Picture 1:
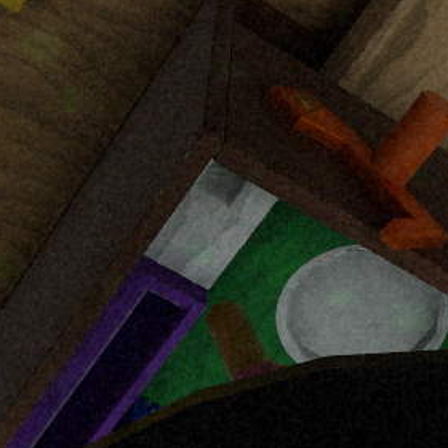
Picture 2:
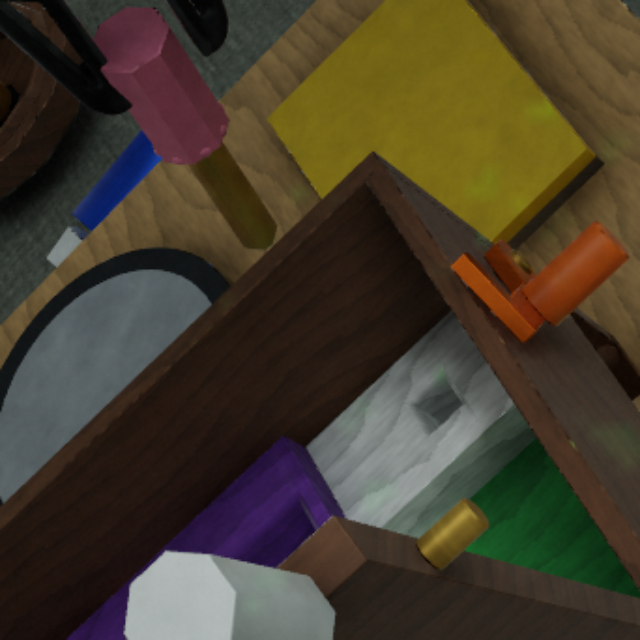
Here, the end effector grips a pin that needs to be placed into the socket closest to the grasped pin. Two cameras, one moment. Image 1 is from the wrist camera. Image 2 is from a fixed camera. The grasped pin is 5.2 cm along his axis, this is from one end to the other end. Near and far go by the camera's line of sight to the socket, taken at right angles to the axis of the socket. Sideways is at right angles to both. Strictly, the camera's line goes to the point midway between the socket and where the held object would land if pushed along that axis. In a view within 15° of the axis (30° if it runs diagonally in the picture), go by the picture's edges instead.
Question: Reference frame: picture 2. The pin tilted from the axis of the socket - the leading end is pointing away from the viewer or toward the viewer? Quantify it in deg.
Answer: away, 10°
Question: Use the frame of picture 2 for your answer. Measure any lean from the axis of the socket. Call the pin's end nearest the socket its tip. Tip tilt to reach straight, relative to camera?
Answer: 10° toward the camera.
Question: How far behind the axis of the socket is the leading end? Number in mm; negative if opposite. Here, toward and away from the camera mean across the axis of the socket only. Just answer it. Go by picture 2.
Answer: -1
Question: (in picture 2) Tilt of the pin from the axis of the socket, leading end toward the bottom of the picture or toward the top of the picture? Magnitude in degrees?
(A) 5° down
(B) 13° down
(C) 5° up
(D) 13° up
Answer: B
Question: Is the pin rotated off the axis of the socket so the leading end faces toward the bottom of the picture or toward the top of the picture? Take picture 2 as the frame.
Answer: down
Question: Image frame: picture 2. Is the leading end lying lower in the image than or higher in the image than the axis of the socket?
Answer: higher
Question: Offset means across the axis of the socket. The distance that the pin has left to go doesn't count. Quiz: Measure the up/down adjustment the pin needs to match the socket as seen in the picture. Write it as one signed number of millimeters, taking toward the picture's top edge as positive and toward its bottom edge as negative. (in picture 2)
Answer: -6 mm
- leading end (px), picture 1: (222, 310)
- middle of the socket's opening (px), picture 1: (220, 181)
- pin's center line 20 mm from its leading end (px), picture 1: (248, 367)
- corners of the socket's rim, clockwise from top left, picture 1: (214, 156), (249, 176), (227, 205), (192, 186)
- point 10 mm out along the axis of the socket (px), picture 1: (219, 206)
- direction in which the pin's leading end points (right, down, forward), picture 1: [-0.19, -0.34, 0.92]
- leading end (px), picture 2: (264, 241)
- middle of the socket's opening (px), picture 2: (435, 402)
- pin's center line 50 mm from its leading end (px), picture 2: (134, 47)
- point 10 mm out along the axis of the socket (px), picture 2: (401, 379)
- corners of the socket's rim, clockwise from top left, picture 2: (407, 402), (442, 370), (463, 401), (427, 434)
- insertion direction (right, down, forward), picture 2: [0.53, 0.41, 0.74]
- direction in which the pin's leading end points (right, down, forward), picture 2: [0.27, 0.51, 0.81]
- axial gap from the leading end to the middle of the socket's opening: 53 mm
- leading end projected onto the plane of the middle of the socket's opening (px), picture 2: (456, 375)
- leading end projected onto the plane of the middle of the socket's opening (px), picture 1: (231, 157)
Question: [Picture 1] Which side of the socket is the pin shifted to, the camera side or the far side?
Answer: The camera side, 6 mm.
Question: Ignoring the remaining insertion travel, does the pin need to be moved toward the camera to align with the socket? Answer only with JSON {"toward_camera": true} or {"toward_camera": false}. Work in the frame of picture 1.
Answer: {"toward_camera": false}
